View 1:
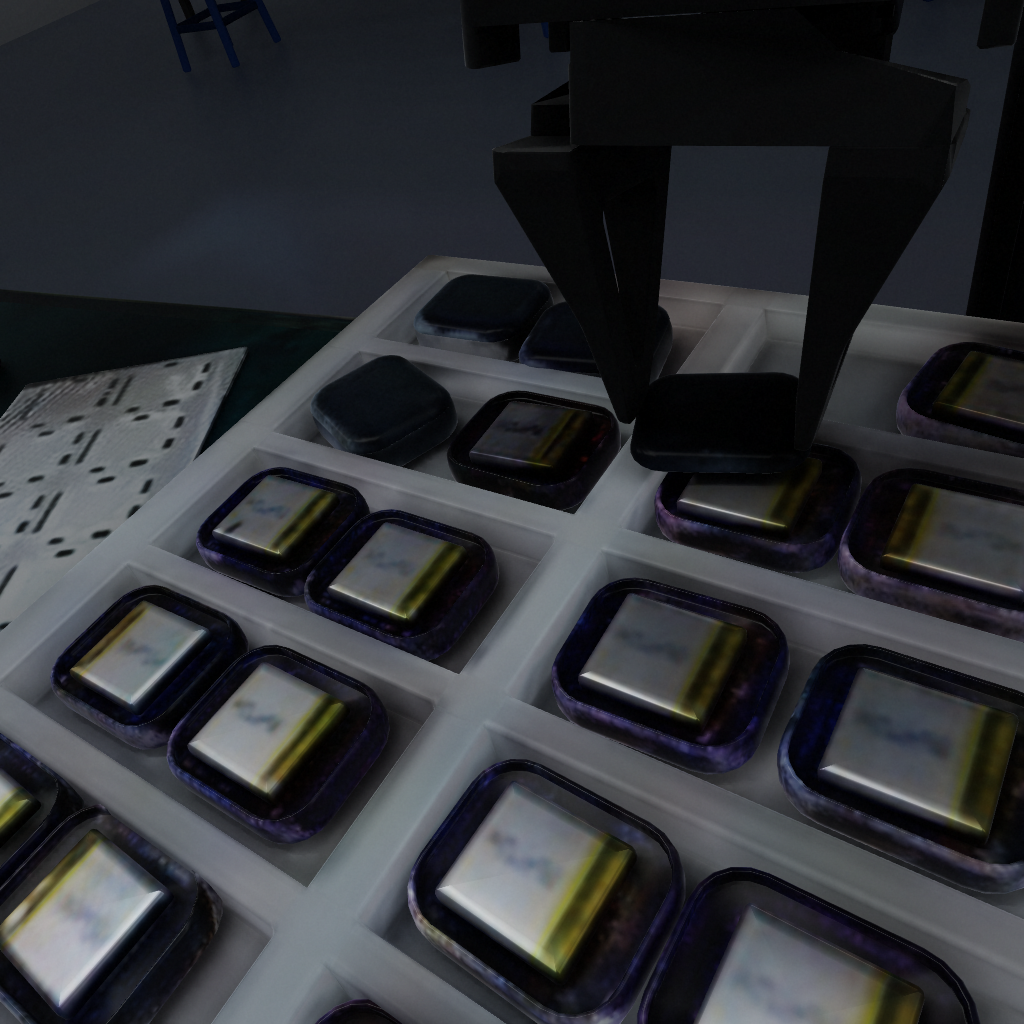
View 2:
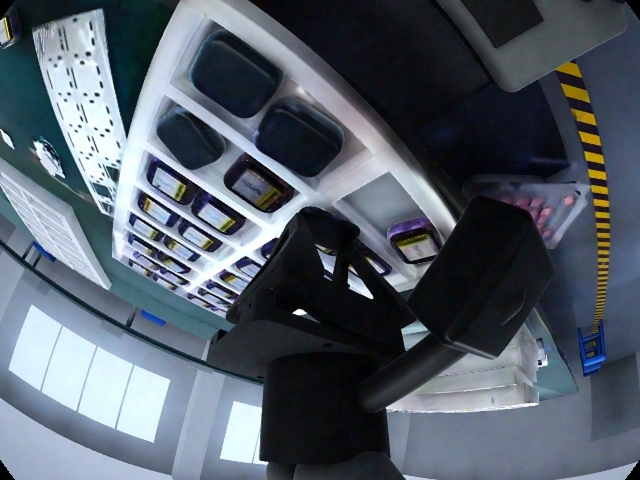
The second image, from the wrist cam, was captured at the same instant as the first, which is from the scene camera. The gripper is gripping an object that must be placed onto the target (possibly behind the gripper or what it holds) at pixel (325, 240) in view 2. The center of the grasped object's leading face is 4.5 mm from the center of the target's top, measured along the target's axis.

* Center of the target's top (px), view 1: [749, 479]
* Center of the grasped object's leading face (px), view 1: [720, 422]
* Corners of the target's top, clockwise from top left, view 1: [715, 435], [824, 457], [787, 528], [674, 500]
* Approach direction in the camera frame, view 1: [0.21, 0.70, 0.68]
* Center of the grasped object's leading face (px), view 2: [324, 229]
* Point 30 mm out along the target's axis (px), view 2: [318, 273]
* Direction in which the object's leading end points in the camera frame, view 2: [0.18, -0.82, 0.55]
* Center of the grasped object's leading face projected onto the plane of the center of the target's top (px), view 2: [325, 224]
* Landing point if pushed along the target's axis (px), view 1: [721, 435]
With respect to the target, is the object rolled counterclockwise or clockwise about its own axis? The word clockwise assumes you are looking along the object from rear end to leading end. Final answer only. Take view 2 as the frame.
Counterclockwise
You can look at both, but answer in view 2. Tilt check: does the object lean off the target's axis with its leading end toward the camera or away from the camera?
Toward
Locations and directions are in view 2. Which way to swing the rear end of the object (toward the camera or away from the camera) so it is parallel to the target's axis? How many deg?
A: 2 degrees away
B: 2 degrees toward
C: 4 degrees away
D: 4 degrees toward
B
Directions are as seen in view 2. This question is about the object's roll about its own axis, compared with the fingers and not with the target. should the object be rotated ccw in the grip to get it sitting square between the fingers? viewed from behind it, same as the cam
no
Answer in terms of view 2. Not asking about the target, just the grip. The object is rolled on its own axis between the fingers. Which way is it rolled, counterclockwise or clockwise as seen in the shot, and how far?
Counterclockwise, 11°
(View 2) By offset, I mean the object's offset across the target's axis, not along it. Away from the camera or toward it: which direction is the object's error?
Toward the camera.
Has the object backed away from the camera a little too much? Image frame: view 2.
No
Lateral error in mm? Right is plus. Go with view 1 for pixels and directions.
-6.6 mm
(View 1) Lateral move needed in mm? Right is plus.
6.6 mm
